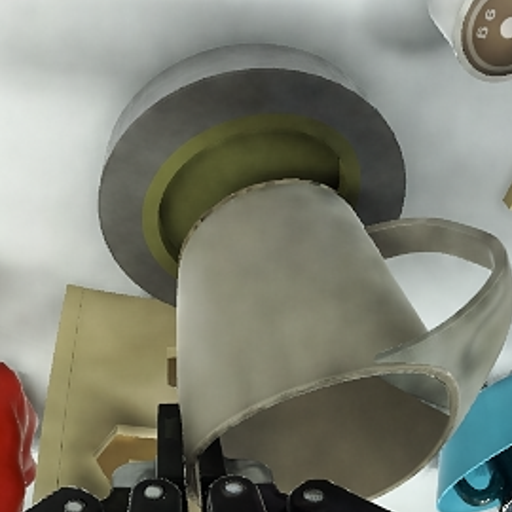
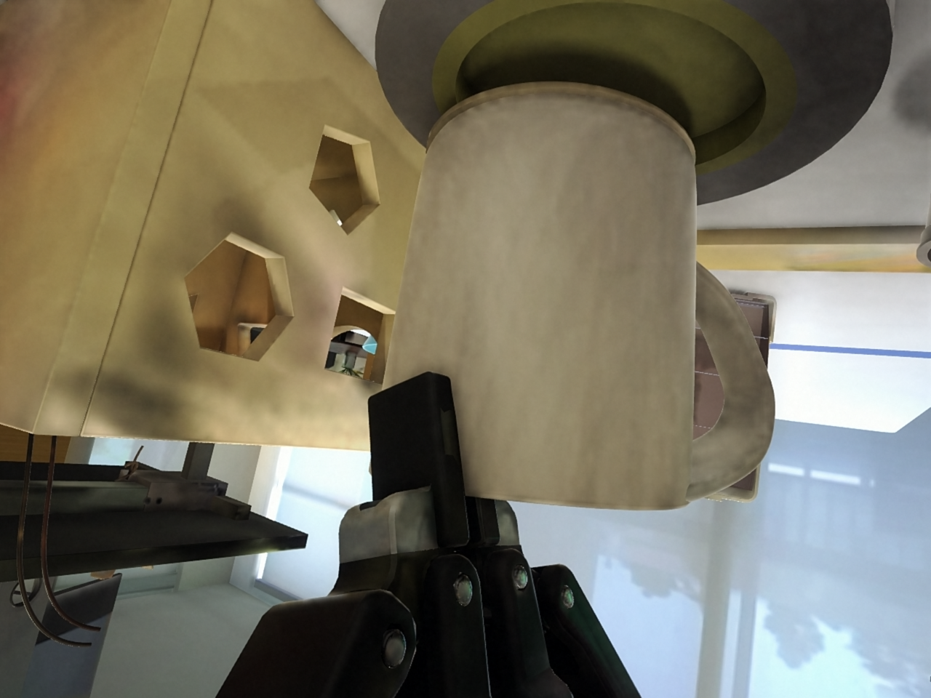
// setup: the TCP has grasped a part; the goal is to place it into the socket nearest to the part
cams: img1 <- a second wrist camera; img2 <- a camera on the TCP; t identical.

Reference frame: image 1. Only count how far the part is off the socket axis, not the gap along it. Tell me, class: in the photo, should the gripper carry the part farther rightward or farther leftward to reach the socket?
It should carry it farther leftward.
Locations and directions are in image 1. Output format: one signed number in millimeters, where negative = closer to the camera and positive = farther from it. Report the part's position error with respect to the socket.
18.4
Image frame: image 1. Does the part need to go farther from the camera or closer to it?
Closer to the camera, by 18.4 mm.
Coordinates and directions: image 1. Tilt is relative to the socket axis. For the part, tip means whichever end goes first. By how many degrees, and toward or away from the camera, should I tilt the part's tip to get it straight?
4 degrees, toward the camera.
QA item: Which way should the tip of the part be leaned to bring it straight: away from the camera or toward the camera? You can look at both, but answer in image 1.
The tip should be leaned 4° toward the camera.
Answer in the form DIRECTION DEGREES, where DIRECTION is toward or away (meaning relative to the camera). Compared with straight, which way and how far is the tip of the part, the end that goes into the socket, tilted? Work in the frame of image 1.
away 4
